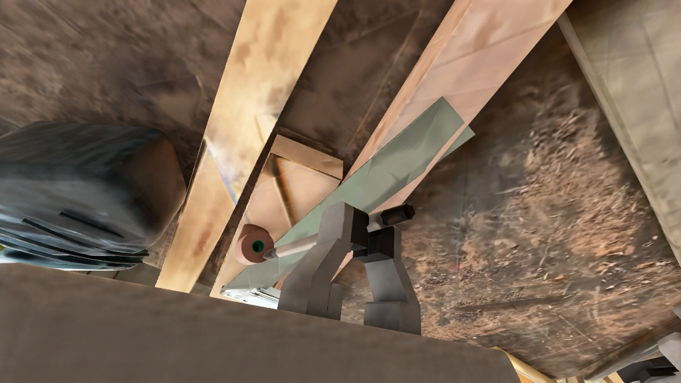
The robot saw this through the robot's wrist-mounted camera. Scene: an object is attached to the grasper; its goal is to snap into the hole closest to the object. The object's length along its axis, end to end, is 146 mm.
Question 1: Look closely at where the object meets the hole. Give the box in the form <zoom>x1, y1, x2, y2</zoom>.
<zoom>210, 200, 310, 300</zoom>
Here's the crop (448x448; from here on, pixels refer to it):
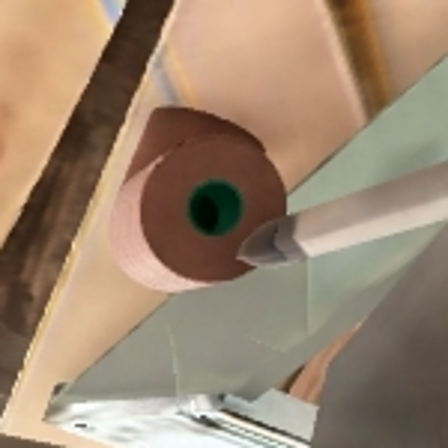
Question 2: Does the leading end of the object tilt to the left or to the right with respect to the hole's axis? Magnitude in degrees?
8° left
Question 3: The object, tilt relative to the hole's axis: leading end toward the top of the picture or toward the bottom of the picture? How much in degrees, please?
3° down
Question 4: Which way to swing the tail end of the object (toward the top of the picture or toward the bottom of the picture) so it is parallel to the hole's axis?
down
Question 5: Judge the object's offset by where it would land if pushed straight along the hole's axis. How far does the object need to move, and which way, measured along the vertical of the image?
8 mm toward the top
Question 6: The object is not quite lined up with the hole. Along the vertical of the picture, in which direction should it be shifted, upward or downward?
Upward
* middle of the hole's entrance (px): [215, 207]
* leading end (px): [236, 256]
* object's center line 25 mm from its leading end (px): [297, 236]
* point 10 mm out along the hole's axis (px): [229, 201]
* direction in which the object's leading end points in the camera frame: [-0.62, 0.31, 0.72]
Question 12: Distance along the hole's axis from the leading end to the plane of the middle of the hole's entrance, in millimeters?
Can't tell exactly from nearly end-on: probably 0 to 7 mm. A side view would settle it.
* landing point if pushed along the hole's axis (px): [233, 256]
